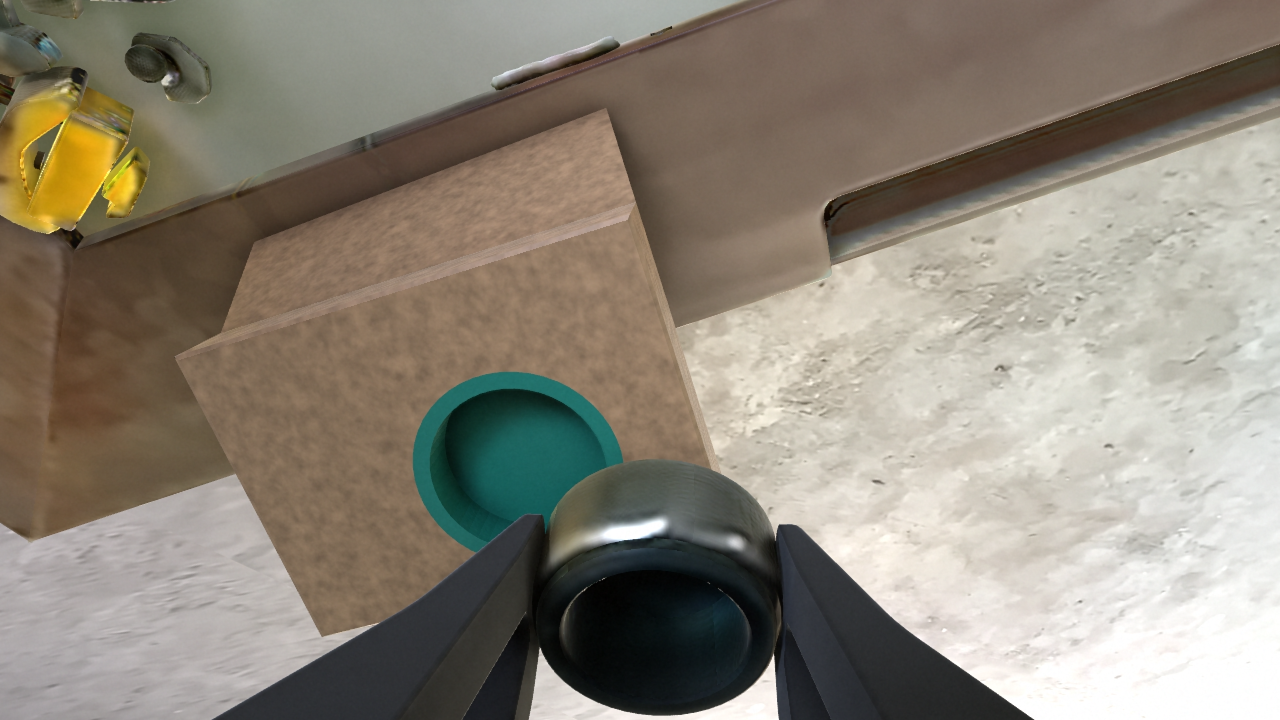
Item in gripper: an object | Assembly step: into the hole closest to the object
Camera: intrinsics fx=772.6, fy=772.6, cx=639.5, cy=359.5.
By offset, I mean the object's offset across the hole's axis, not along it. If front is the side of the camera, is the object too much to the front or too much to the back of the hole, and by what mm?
Too much to the front, 15 mm.
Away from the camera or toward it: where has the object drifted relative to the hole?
Toward it
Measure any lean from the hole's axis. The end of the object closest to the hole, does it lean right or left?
It leans left.
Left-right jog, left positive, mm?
28 mm
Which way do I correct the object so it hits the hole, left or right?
left
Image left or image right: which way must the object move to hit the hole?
Image left
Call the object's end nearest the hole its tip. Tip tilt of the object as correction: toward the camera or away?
As correction, the tip should be tilted 10° away from the camera.
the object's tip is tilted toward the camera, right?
yes
